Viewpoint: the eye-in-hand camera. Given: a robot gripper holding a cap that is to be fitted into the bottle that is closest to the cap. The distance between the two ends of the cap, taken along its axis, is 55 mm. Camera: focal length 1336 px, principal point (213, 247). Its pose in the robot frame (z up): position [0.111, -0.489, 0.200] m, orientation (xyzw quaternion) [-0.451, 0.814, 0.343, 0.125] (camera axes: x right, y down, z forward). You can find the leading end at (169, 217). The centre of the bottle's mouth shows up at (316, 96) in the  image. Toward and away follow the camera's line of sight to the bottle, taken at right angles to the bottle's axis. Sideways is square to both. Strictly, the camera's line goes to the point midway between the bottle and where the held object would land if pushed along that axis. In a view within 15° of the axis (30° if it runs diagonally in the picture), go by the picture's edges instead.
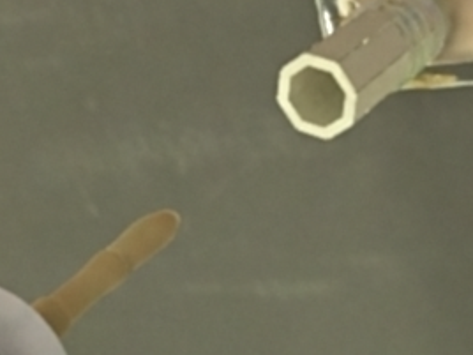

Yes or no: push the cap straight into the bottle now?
No. Shift the cap 5 mm to the far side. Then slide it straight in.
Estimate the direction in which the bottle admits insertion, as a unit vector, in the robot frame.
[0.00, 0.00, -1.00]
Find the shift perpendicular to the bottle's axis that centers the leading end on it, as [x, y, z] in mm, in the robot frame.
[-0.1, 4.5, 0.0]
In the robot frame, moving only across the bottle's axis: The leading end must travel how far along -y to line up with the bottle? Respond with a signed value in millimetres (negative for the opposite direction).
-5
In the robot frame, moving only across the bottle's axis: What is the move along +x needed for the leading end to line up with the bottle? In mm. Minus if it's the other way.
0
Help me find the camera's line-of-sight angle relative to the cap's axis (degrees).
43°
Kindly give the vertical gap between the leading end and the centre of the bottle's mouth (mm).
39 mm
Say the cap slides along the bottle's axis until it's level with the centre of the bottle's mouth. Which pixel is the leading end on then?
(342, 79)
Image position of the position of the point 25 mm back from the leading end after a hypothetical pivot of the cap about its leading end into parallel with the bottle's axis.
(13, 342)
